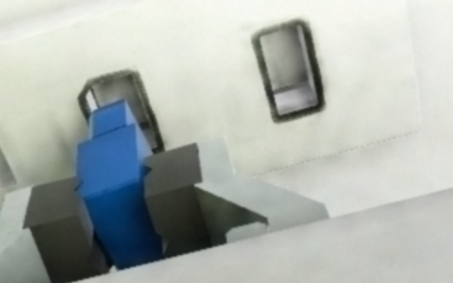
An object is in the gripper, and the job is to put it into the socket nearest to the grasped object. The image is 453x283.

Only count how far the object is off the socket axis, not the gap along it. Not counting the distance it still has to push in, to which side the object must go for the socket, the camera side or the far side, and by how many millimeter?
To the far side, 4.8 mm.
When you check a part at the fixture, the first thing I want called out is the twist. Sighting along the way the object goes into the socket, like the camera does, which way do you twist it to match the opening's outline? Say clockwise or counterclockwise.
clockwise
